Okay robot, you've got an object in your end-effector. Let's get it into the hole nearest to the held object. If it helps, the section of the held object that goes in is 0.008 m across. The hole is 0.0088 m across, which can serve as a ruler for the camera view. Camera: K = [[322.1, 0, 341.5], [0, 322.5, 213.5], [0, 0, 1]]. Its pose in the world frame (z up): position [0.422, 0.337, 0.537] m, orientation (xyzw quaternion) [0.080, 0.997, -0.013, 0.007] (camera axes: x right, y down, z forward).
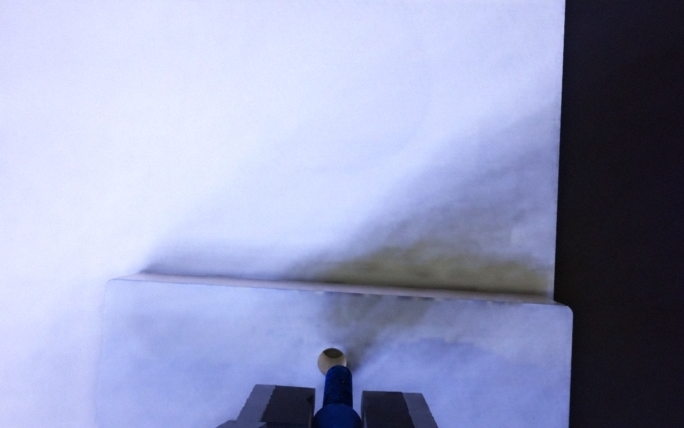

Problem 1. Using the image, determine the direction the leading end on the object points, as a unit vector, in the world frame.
[-0.02, -0.13, -0.99]
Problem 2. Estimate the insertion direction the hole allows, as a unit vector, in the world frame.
[0.00, 0.00, -1.00]
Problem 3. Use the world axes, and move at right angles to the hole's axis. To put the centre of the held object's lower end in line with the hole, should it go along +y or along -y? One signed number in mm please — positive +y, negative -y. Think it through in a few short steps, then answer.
Move right ≈ -2.5 mm, along [-0.97, 0.24, 0.00]
Move to the far side ≈ -2.4 mm, along [0.24, 0.97, 0.00]
y: -2.5 × 0.24 + -2.4 × 0.97 = -2.9 mm
Final answer: -2.9
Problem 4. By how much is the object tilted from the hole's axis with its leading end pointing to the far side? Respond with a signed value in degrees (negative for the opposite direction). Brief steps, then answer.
If it were straight, the object would be seen about 25° from end-on
It's seen about 33° from end-on
Its rear end leans 33 - 25 = 8° to the far side, so its leading end points to the near side
Final answer: -8
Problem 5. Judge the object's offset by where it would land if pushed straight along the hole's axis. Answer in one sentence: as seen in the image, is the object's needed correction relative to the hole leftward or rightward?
Its needed correction is leftward.
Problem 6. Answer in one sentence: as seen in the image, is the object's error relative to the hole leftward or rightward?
Its error is rightward.
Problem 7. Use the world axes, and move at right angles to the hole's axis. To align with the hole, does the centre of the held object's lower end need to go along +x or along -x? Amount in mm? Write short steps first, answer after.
Move right ≈ -2.5 mm, along [-0.97, 0.24, 0.00]
Move to the far side ≈ -2.4 mm, along [0.24, 0.97, 0.00]
x: -2.5 × -0.97 + -2.4 × 0.24 = 1.8 mm
Final answer: +x, 1.8 mm
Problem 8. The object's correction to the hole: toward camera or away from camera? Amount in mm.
Toward camera, 2.4 mm.
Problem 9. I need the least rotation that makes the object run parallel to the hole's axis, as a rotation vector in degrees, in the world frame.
[7, -1, 0]
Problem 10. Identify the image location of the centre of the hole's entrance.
(331, 362)
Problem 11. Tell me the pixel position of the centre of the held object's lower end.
(338, 376)
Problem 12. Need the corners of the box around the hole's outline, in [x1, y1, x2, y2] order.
[317, 348, 345, 376]
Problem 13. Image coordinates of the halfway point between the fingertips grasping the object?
(337, 414)
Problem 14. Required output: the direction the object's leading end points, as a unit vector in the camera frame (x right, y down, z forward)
[0.01, -0.11, 0.99]
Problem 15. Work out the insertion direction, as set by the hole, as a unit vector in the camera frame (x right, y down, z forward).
[0.02, 0.02, 1.00]
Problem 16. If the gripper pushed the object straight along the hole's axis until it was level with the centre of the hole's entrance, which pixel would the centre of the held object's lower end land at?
(339, 371)
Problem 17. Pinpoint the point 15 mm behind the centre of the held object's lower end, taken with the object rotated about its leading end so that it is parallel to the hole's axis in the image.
(337, 404)
